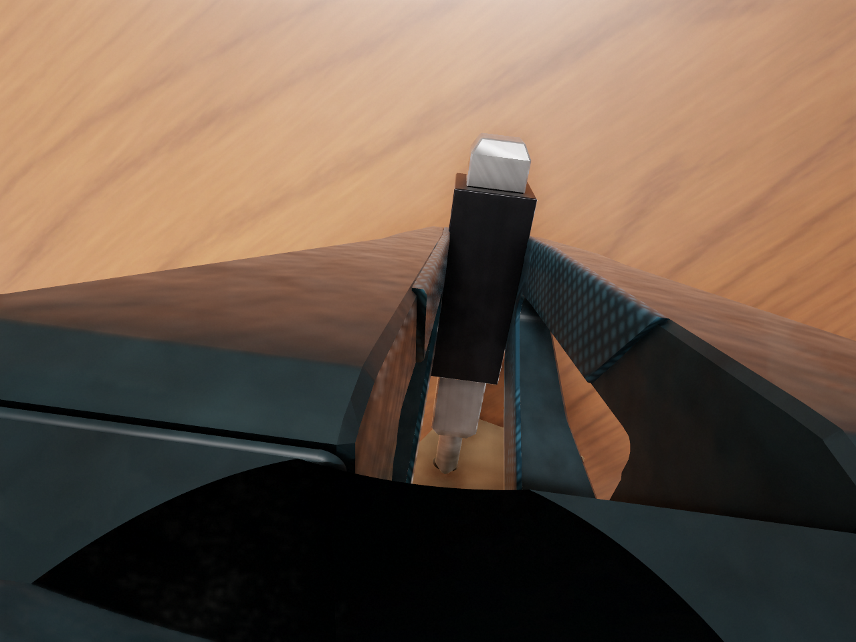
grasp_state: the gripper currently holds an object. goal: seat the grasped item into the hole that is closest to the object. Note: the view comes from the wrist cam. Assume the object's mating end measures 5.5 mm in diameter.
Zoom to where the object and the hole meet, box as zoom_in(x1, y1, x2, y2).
zoom_in(370, 360, 540, 530)
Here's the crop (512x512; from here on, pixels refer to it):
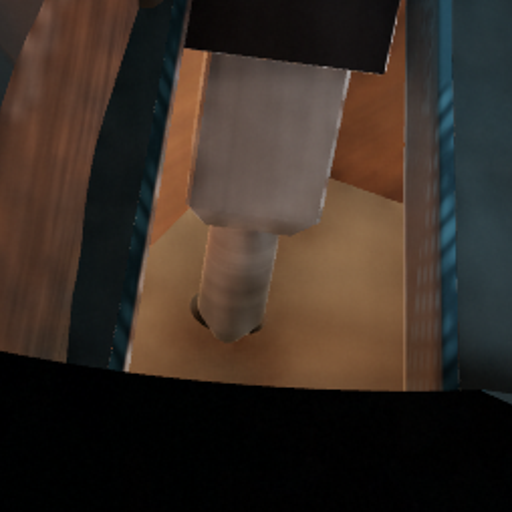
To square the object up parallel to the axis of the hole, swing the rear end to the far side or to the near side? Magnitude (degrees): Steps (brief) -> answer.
If it were straight, the object would be seen about 55° from end-on
It's seen about 45° from end-on
Its rear end leans 55 - 45 = 10° to the near side, so its leading end points to the far side
Final answer: 10° to the far side
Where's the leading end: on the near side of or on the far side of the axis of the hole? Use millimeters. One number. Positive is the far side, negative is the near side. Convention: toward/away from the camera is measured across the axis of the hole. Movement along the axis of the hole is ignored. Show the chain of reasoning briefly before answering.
Leading end at [226, 334], hole at [228, 311]
Gap along the axis ≈ 2.1 mm
Pushed straight in, it lands at [222, 355]
Its miss has a component of 45.1 px to the near side
Scale that way ≈ 7.06 px/mm
Offset = 45.1 / 7.06 = 6.4 mm
Final answer: -6.4
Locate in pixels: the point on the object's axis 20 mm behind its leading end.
[259, 141]
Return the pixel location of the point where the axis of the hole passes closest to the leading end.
[232, 290]
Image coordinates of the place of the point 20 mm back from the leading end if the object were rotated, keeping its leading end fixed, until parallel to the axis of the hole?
[266, 118]
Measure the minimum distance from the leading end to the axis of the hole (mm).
6.4
